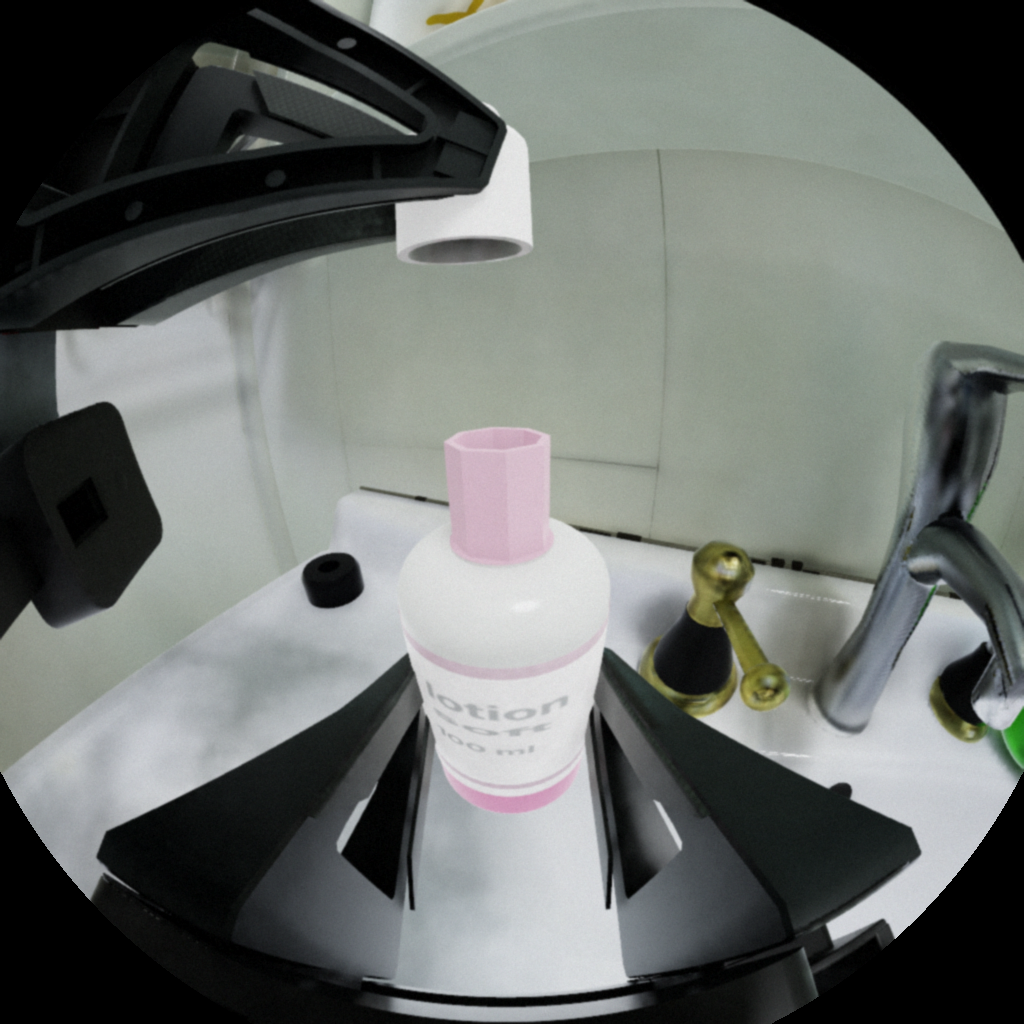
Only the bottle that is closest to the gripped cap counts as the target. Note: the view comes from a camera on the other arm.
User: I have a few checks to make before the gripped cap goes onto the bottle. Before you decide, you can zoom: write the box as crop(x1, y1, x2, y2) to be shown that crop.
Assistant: crop(290, 150, 720, 580)
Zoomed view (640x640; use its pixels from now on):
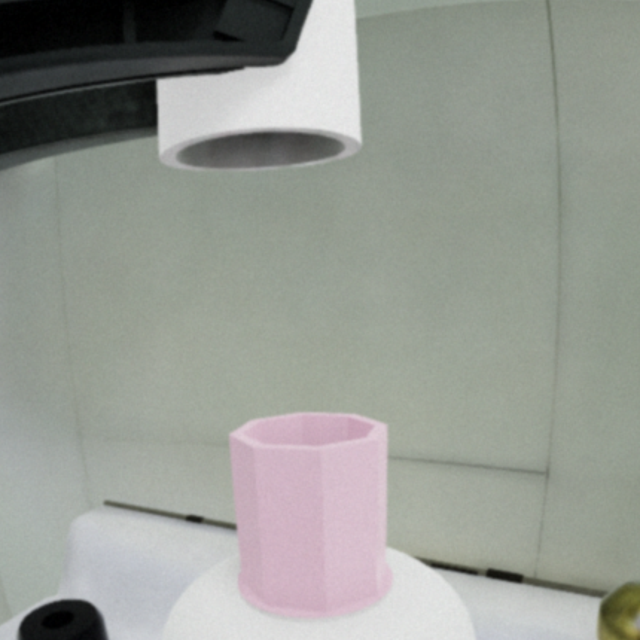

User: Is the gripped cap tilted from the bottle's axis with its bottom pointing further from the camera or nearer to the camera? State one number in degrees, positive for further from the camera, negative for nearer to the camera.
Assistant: 1
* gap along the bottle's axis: 33 mm
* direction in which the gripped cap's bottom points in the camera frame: [0.04, 0.90, 0.43]

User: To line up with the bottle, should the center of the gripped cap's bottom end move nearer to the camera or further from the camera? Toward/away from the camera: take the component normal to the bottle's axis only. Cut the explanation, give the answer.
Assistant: nearer

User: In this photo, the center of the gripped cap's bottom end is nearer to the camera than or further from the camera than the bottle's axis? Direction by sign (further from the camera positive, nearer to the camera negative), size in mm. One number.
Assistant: 5

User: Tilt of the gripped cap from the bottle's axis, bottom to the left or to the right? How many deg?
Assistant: right, 1 deg
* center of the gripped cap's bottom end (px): (260, 152)
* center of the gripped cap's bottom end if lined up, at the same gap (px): (297, 139)
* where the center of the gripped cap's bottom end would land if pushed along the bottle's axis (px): (272, 420)
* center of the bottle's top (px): (308, 428)
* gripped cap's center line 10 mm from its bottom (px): (257, 77)
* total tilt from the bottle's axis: 1 deg
